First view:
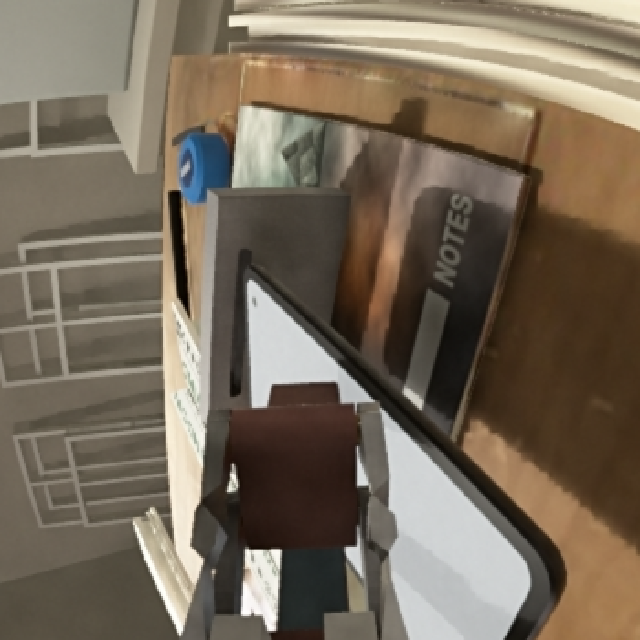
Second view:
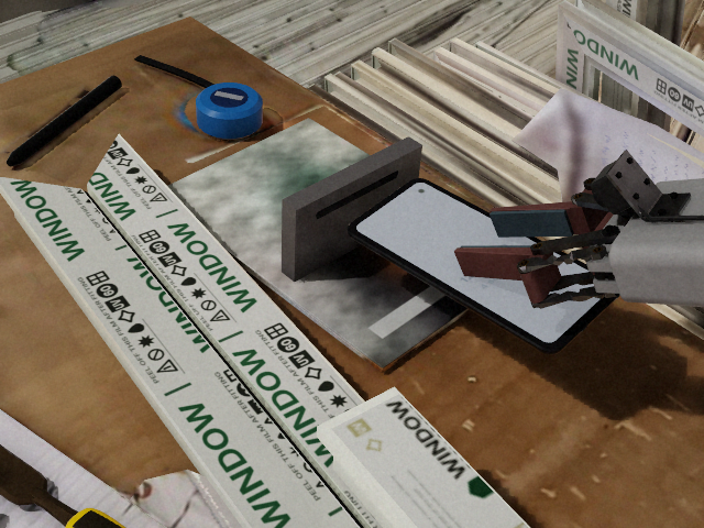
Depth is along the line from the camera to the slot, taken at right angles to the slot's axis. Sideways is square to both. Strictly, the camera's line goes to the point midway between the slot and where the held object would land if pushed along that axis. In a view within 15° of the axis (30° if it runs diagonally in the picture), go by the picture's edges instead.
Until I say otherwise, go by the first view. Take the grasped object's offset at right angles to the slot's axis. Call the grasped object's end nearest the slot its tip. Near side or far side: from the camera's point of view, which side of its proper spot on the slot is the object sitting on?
Near side

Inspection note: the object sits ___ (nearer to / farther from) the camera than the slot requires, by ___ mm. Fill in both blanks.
Nearer to, 3.9 mm

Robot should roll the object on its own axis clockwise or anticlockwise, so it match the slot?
clockwise

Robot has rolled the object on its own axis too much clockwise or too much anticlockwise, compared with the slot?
anticlockwise

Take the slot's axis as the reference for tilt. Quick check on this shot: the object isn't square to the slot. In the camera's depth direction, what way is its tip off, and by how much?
Away from the camera, 4°

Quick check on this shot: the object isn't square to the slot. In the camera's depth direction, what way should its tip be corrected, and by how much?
Toward the camera, 4°

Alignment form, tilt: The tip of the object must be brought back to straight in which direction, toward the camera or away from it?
The tip must be brought back 4° toward the camera.
